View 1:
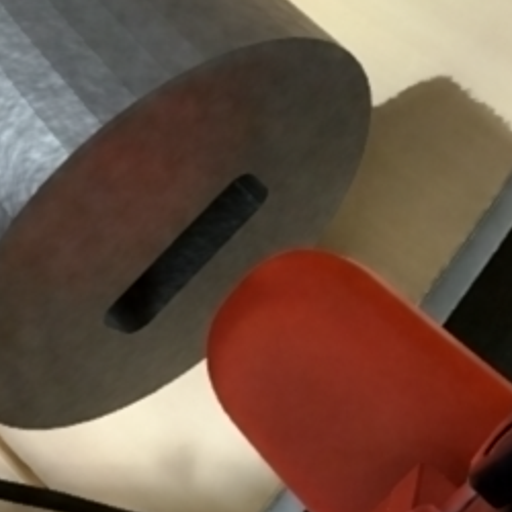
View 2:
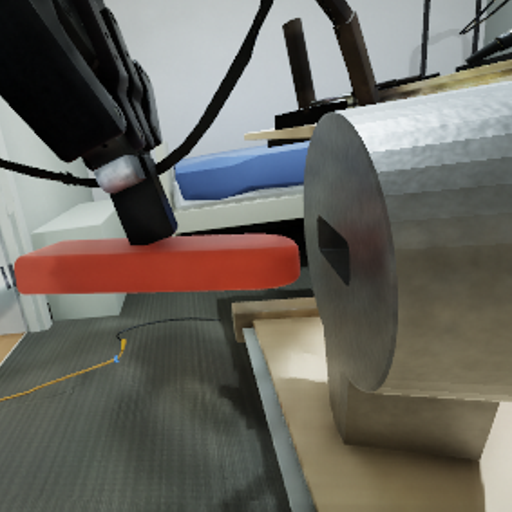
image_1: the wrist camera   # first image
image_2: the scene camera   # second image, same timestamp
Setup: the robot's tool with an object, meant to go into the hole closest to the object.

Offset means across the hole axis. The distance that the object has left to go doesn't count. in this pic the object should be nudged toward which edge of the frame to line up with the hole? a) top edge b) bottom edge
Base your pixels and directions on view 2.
a
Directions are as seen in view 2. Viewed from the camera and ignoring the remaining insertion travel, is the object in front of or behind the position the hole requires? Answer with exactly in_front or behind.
in_front
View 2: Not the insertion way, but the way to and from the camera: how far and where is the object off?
2.5 mm too close to the camera
